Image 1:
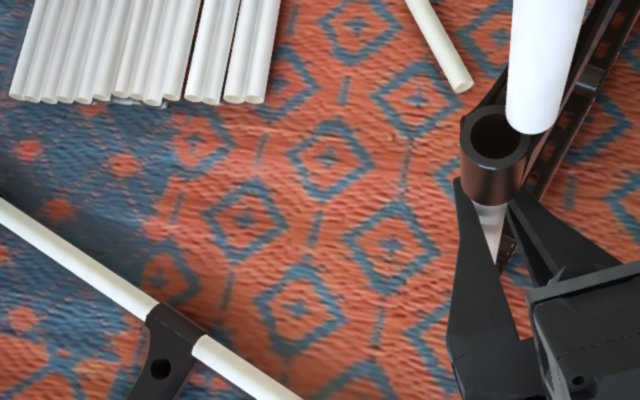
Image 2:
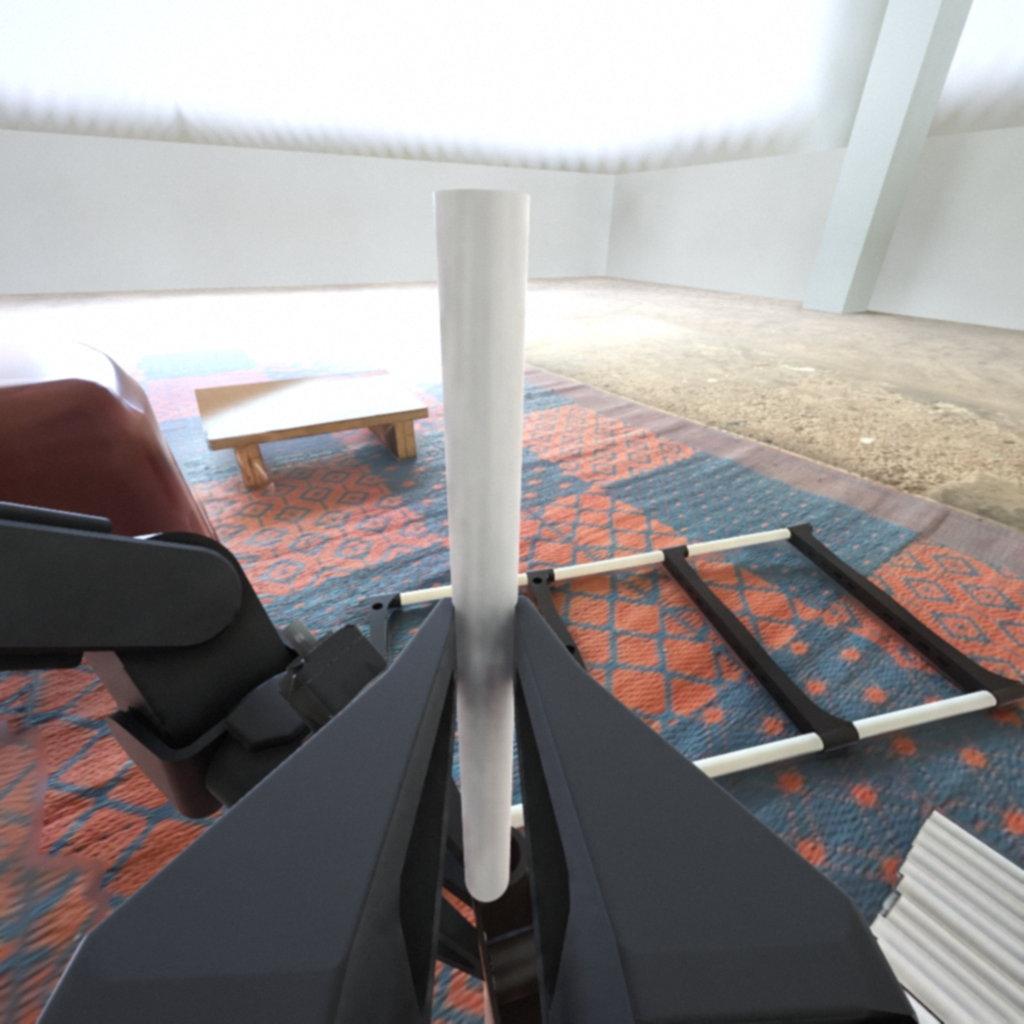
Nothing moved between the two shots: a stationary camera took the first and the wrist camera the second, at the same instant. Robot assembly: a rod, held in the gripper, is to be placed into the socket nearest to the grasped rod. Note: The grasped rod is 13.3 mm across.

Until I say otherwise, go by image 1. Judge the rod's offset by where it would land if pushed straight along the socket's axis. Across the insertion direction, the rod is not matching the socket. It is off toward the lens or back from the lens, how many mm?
Back from the lens, 5.9 mm.
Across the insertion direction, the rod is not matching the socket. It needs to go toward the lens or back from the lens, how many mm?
Toward the lens, 5.9 mm.
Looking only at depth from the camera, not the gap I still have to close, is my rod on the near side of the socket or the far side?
It's on the far side.
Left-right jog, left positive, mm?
8.3 mm
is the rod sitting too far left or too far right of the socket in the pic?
too far right
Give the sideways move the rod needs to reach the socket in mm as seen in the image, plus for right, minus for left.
-8.3 mm
